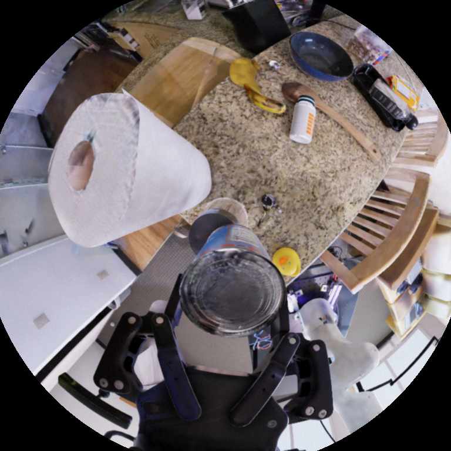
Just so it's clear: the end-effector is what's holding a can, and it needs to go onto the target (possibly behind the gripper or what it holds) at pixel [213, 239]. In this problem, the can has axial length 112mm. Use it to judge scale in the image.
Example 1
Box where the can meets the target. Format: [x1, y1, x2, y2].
[160, 200, 320, 360]
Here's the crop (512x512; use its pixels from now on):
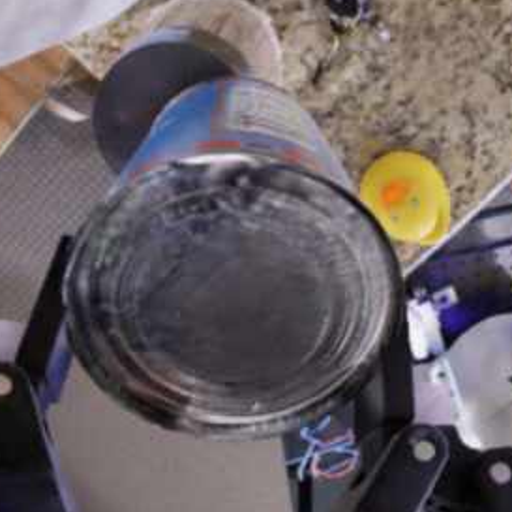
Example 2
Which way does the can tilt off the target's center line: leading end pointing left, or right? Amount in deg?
2° left
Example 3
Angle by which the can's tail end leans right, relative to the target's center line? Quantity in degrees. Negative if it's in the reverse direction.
2
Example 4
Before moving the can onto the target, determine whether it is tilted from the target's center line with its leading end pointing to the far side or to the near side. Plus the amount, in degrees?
5° to the far side
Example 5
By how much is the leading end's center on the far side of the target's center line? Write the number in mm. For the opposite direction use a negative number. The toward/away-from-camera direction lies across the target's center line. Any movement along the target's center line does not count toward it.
2.2
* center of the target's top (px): [170, 125]
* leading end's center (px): [235, 167]
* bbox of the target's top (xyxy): [90, 42, 253, 202]
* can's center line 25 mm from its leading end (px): [235, 188]
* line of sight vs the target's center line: 20°
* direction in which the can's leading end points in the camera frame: [0.05, -0.14, 0.99]
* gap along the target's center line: 13.6 mm
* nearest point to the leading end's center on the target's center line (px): [164, 135]
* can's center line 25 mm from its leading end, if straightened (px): [231, 192]
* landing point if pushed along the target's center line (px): [237, 156]
